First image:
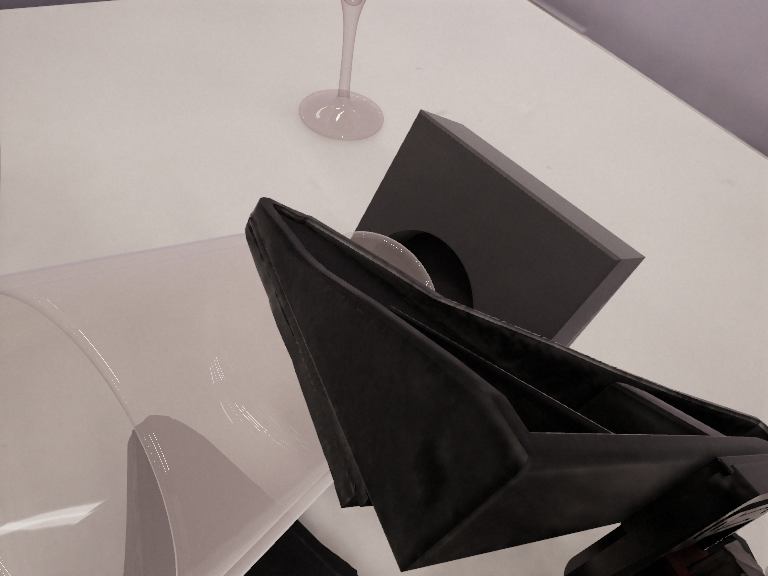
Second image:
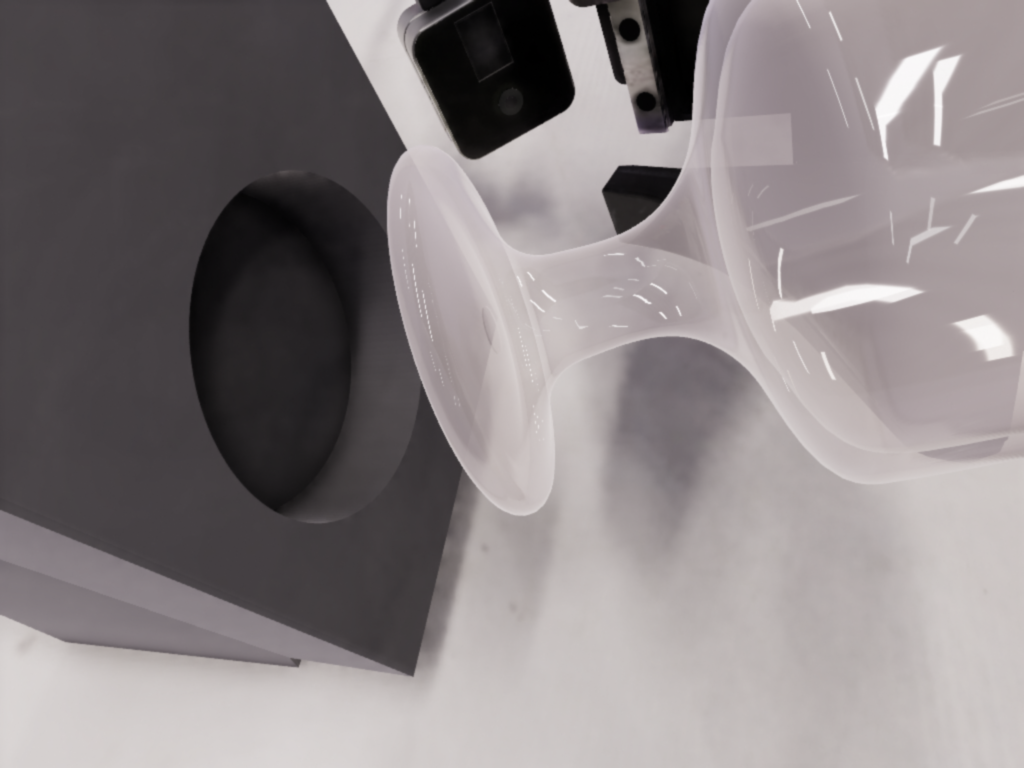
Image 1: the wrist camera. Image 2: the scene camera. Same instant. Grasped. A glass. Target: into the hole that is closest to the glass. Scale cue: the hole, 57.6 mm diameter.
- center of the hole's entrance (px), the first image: (410, 301)
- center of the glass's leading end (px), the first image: (368, 307)
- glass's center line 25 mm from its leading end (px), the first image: (331, 327)
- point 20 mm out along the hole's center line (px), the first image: (378, 306)
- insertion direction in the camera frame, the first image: [0.64, -0.07, 0.77]
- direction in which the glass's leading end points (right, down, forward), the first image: [0.45, -0.22, 0.87]
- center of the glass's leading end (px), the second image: (472, 335)
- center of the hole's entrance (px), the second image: (335, 348)
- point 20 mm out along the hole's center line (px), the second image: (440, 340)
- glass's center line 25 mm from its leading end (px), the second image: (632, 287)
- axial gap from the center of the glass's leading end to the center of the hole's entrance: 25.7 mm
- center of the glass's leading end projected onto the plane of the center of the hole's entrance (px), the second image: (334, 346)
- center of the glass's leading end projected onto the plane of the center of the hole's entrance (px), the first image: (410, 301)
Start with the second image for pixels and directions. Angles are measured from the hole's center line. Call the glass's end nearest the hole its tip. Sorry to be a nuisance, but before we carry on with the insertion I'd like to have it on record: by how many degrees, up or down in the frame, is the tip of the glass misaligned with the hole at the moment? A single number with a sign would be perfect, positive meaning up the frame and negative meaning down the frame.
-12°
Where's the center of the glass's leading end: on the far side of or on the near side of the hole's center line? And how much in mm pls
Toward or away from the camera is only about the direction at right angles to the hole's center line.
0.1 mm to the near side
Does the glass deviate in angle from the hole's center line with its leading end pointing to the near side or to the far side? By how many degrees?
9 deg to the near side
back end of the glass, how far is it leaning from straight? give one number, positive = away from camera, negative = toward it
+9°
